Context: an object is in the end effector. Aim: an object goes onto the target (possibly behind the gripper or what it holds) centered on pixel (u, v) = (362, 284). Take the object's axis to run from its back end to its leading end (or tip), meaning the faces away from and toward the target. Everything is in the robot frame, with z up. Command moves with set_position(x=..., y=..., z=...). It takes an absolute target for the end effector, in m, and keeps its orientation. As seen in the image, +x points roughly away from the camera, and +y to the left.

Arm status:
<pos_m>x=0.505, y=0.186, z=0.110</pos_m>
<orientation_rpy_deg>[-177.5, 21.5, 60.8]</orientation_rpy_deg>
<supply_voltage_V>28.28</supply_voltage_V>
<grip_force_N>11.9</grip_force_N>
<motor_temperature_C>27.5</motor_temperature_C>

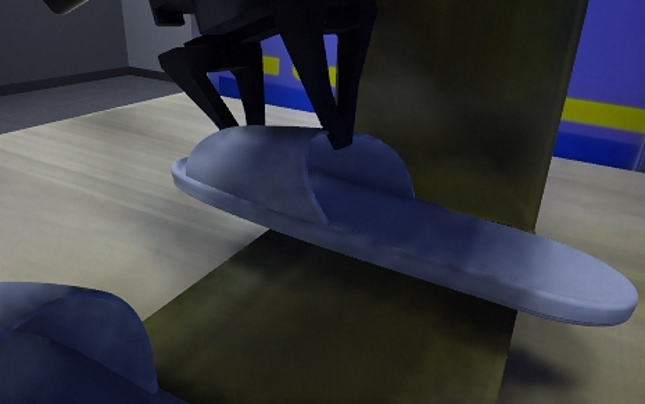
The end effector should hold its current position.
set_position(x=0.505, y=0.186, z=0.110)
